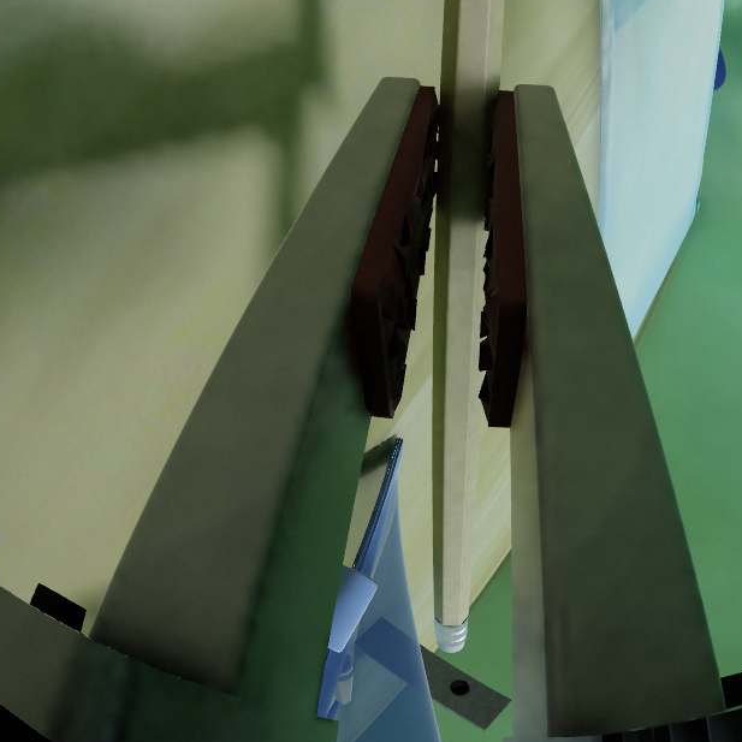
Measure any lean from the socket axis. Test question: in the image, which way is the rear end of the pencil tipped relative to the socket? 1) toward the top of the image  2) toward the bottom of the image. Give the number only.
1

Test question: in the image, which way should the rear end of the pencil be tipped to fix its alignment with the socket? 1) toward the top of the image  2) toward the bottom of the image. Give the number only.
2
